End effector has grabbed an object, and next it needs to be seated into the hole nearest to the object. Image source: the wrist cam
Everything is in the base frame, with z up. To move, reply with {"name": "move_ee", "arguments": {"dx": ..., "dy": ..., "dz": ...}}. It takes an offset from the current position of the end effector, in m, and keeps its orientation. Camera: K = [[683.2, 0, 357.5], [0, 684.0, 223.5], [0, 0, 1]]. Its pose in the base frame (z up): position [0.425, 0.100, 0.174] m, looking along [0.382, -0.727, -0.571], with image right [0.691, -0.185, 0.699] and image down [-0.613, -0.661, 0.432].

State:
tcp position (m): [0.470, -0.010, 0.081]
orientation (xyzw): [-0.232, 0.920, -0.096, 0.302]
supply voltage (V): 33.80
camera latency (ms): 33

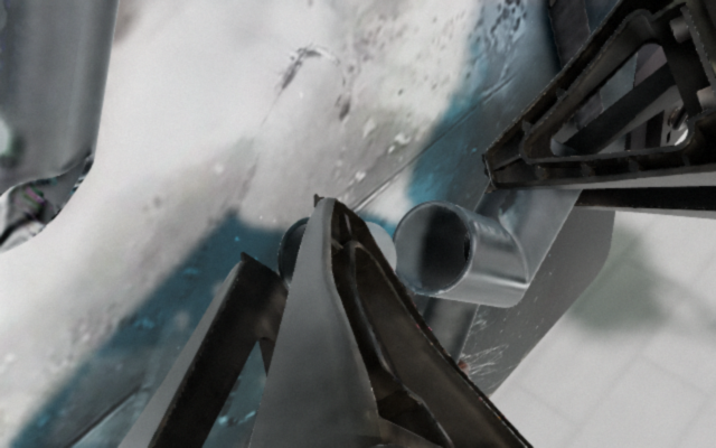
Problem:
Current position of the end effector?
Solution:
[0.470, -0.010, 0.081]

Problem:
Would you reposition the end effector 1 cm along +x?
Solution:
{"name": "move_ee", "arguments": {"dx": 0.010, "dy": 0.000, "dz": 0.000}}

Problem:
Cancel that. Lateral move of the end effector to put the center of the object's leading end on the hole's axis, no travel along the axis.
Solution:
{"name": "move_ee", "arguments": {"dx": 0.006, "dy": 0.004, "dz": -0.002}}
